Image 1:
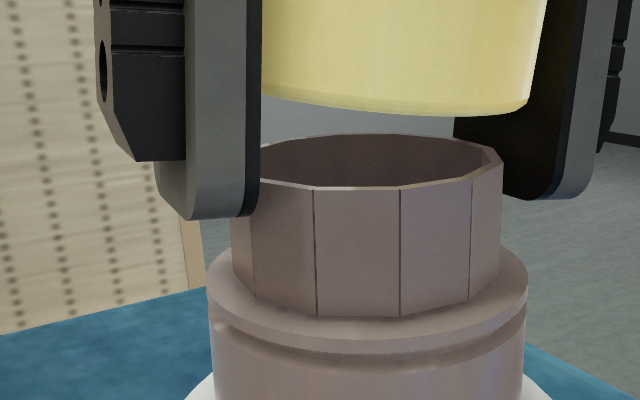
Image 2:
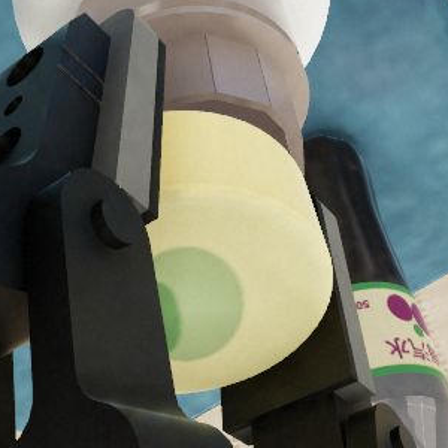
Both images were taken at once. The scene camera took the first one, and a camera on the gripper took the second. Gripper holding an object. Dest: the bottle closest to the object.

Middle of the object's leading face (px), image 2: (176, 216)
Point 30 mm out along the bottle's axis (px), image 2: (224, 341)
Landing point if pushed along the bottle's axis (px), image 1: (368, 148)
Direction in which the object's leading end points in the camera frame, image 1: [-0.09, 0.95, 0.30]

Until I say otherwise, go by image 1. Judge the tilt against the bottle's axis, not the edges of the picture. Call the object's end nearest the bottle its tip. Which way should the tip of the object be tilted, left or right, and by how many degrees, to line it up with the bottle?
Right, 7 degrees
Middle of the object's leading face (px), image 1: (367, 88)
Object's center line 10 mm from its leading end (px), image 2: (181, 264)
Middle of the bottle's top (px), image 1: (363, 155)
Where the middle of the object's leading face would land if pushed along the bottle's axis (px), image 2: (171, 177)

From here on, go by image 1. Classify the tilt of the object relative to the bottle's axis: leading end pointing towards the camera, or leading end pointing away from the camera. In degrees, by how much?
1 degree away

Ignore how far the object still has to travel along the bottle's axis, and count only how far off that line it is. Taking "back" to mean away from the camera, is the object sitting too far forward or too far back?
too far back
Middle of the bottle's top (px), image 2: (199, 174)

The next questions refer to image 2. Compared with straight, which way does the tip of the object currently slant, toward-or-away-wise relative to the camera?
Away from the camera

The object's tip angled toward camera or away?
away
